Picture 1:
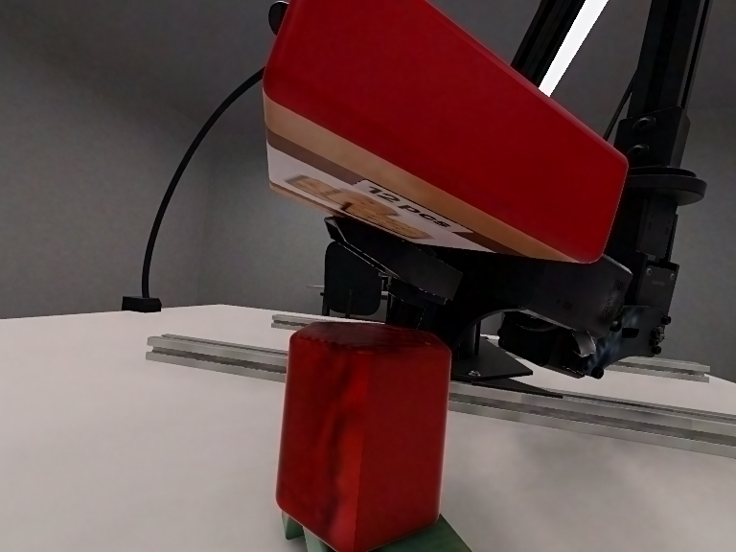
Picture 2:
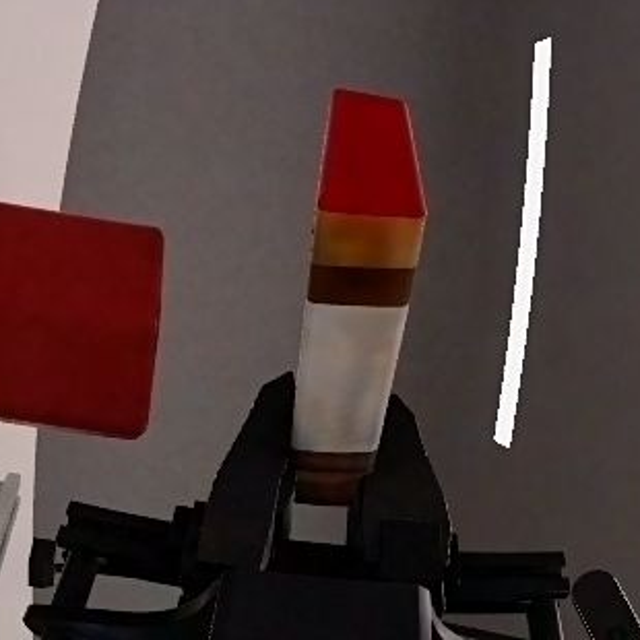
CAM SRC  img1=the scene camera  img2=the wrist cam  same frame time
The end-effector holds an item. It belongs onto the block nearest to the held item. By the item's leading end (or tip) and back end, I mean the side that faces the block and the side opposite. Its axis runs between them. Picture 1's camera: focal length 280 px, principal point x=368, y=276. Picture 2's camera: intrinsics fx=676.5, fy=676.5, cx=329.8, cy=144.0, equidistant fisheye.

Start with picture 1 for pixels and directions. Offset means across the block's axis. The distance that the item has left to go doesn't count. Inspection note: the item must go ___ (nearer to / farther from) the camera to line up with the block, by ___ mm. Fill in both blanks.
Farther from, 10 mm
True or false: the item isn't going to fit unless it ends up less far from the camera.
False
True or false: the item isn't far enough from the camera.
True
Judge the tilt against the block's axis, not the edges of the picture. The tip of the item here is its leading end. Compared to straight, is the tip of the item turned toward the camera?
No
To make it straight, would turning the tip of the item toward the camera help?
Yes
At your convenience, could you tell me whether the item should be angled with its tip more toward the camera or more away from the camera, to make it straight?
Toward
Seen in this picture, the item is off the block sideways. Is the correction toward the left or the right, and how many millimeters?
Toward the right, 3 mm
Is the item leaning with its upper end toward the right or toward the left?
Its upper end is leaning toward the right.
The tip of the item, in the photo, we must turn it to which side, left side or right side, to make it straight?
right
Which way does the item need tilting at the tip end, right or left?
Right
